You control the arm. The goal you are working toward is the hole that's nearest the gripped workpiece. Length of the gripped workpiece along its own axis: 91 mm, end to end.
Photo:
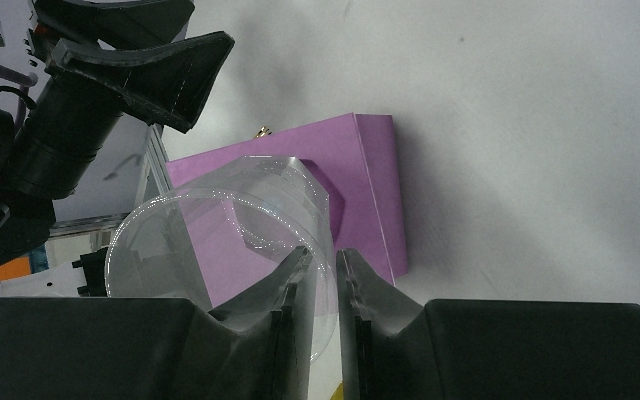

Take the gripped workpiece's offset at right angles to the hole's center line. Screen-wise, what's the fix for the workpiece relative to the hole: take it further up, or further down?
Take it further down on the screen.
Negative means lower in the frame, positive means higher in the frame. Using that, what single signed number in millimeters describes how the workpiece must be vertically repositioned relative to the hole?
-6 mm
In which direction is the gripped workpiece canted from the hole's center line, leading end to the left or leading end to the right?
left
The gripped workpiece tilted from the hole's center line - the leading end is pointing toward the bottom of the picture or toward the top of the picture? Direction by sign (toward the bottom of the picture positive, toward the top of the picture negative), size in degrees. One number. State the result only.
-9.8
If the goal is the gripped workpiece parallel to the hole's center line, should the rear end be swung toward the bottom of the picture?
no
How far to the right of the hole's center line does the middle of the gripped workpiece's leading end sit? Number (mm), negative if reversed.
-7
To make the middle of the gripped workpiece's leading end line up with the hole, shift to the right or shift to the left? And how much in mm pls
right, 7 mm
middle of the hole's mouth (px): x=288, y=213
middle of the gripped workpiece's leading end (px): x=273, y=205
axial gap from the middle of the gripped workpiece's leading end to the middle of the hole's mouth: 8 mm
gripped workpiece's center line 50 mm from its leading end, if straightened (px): x=245, y=229
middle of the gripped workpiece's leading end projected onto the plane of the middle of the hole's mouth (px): x=276, y=202
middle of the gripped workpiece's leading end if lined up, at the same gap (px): x=285, y=216
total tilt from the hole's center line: 9.9°
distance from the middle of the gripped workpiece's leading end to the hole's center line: 10 mm
